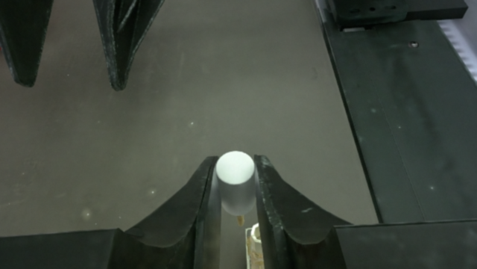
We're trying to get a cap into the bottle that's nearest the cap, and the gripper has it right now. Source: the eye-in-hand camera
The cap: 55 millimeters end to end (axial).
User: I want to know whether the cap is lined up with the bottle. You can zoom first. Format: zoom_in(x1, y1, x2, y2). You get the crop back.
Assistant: zoom_in(190, 159, 300, 269)
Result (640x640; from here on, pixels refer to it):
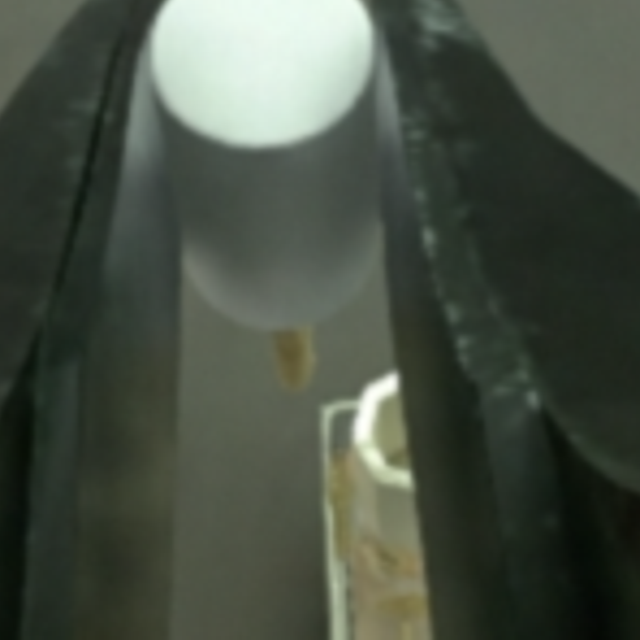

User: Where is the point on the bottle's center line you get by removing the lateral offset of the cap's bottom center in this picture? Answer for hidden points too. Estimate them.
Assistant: (415, 416)

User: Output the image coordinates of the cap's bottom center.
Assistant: (296, 378)

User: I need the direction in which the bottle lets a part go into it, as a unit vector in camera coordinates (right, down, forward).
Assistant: [0.06, 0.59, 0.81]

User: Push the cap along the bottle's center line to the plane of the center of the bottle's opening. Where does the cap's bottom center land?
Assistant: (297, 390)

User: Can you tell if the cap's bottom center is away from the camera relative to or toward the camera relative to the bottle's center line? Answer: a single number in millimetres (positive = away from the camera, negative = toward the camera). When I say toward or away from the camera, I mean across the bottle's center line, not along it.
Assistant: 4.3

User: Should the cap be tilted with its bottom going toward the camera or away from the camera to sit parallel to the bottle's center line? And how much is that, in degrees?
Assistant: away, 1°

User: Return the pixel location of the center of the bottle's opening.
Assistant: (416, 428)

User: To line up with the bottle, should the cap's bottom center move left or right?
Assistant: right

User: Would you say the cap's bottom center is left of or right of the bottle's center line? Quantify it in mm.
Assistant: left, 10.1 mm

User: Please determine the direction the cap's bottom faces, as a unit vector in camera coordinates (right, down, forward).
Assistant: [0.05, 0.60, 0.80]
